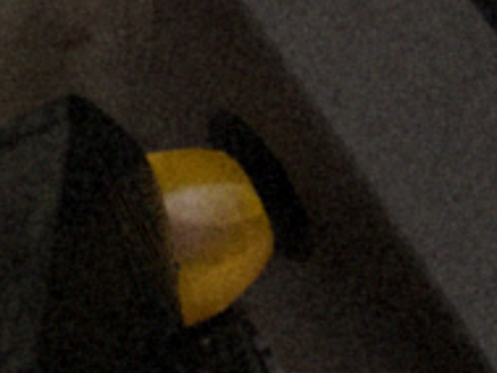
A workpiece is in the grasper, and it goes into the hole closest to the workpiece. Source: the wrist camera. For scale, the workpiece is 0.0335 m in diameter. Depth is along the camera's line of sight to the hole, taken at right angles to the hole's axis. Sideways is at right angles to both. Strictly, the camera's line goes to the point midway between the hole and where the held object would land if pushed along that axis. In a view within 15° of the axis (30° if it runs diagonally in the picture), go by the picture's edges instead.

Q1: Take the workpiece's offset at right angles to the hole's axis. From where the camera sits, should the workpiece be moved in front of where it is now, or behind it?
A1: behind
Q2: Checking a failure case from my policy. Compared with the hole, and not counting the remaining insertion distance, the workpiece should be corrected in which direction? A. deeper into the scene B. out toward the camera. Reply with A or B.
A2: A
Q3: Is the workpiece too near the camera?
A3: Yes
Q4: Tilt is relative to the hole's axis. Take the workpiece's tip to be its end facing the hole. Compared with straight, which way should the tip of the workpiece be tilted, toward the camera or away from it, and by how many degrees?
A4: Away from the camera, 17.9°
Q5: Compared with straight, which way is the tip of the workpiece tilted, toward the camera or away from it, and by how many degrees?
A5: Toward the camera, 17.9°
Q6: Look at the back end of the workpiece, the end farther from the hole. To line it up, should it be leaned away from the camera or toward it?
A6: Toward it
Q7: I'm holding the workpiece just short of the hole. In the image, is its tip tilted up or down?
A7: Down
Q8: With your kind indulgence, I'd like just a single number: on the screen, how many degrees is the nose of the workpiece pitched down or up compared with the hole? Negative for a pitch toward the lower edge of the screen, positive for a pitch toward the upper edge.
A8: -6.0°
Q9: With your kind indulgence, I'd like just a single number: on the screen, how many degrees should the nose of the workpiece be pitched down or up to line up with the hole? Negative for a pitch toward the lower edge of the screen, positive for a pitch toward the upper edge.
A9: +6.0°
